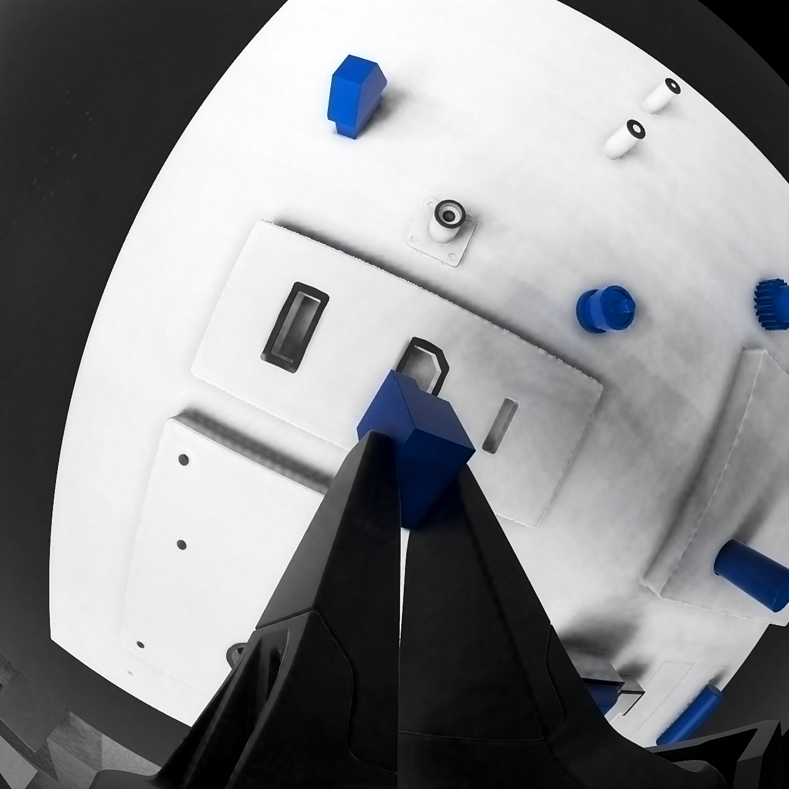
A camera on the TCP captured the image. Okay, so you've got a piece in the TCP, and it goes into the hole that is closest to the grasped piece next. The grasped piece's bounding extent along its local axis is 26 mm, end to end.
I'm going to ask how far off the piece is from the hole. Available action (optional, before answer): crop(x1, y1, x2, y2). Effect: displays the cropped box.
crop(270, 310, 500, 540)
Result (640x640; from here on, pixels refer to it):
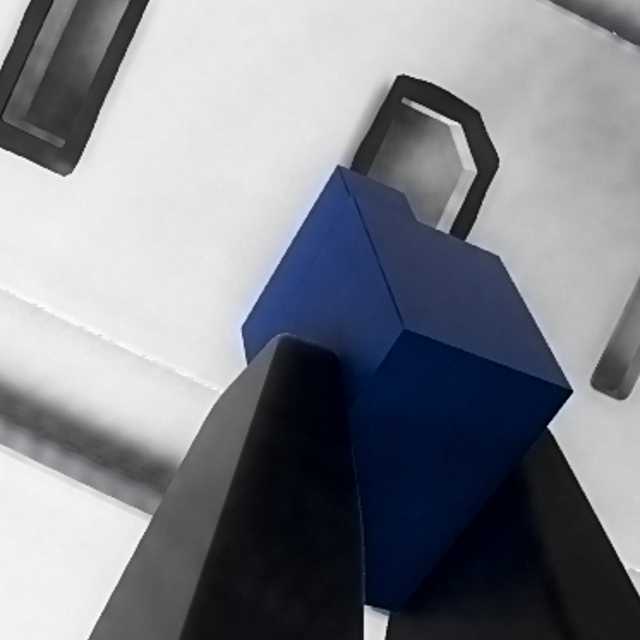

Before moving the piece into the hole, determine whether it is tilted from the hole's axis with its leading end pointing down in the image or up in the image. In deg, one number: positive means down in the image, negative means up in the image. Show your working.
Leading end at x=331, y=267
20 mm back along its center line: x=382, y=428
If it were straight, that would be at x=337, y=306
The difference has a component of 129.6 px down in the image
At about 15.32 px/mm, that's 129.6 / 15.32 = 8.5 mm
Its rear end leans asin(8.5 / 20) = 25° that way, so its leading end points up in the image
Answer: -25

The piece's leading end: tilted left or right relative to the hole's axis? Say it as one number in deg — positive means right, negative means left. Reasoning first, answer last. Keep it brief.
Leading end at x=331, y=267
20 mm back along its center line: x=382, y=428
If it were straight, that would be at x=337, y=306
The difference has a component of 46.9 px right
At about 15.7 px/mm, that's 46.9 / 15.7 = 3.0 mm
Its rear end leans asin(3.0 / 20) = 9° that way, so its leading end points left
Answer: -9

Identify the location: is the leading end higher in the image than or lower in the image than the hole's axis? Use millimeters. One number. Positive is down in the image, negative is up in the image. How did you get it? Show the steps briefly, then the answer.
Leading end at x=331, y=267, hole at x=409, y=202
Gap along the axis ≈ 21.0 mm
Pushed straight in, it lands at x=327, y=241
Its miss has a component of 39.0 px down in the image
Scale that way ≈ 10.09 px/mm
Offset = 39.0 / 10.09 = 3.9 mm
Answer: 3.9

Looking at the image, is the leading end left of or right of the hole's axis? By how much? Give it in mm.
Left, 8.1 mm

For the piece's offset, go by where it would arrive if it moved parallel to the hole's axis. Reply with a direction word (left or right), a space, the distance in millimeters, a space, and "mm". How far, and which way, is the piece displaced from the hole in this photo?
left 8.1 mm
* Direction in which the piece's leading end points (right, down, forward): [-0.18, -0.50, 0.85]
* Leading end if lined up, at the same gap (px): x=432, y=218
